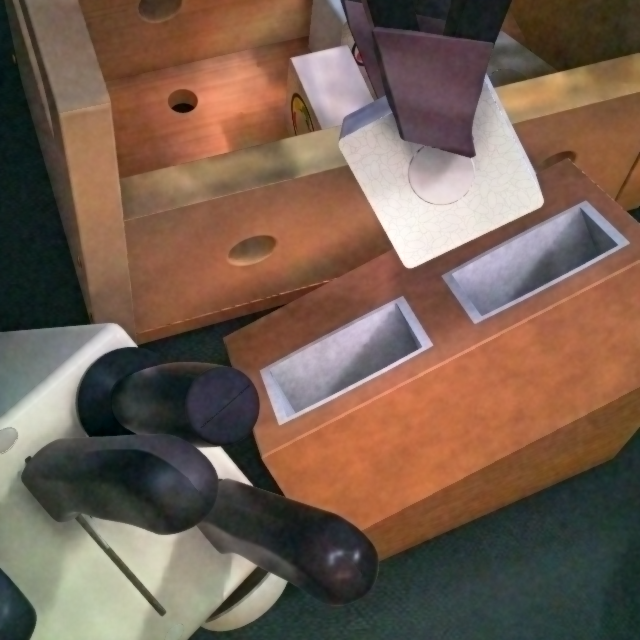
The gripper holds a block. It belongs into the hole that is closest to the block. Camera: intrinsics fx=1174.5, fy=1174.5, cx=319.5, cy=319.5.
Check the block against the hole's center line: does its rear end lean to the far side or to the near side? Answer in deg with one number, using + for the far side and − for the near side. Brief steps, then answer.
Leading end at (473, 223)
20 mm back along its center line: (437, 155)
If it were straight, that would be at (446, 159)
The difference has a component of 8.8 px to the far side
At about 1.96 px/mm, that's 8.8 / 1.96 = 4.5 mm
Its rear end leans asin(4.5 / 20) = 13° that way, so its leading end points to the near side
So: 13
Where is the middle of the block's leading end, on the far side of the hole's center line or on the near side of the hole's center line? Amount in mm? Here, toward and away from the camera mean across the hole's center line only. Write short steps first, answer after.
Leading end at (473, 223), hole at (532, 260)
Gap along the axis ≈ 28.3 mm
Pushed straight in, it lands at (508, 307)
Its miss has a component of 35.0 px to the near side
Scale that way ≈ 2.15 px/mm
Offset = 35.0 / 2.15 = 16.3 mm
So: near side, 16.3 mm
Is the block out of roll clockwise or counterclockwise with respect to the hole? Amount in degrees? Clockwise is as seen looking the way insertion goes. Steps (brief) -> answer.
Across its leading end, its midline runs from (407, 255) to (541, 191)
Matched to the hole, that would run from (408, 260) to (538, 186)
So it's rolled about 13° clockwise
So: clockwise, 13 degrees
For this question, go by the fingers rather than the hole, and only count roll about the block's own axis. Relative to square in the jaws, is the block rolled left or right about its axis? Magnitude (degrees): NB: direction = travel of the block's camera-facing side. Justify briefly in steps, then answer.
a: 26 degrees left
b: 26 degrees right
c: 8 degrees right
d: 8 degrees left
Across its leading end, its midline runs from (407, 255) to (541, 191)
Square in the fingers, that would run from (407, 259) to (540, 188)
So it's rolled about 8° left
So: d
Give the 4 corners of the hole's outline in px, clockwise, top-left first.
(451, 273), (579, 206), (619, 245), (482, 317)
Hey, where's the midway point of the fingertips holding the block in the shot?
(427, 148)
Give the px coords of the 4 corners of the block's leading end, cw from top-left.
(407, 240), (537, 178), (546, 205), (407, 271)
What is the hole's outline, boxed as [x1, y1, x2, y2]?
[451, 206, 619, 317]
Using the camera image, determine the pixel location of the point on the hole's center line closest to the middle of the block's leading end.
(499, 177)
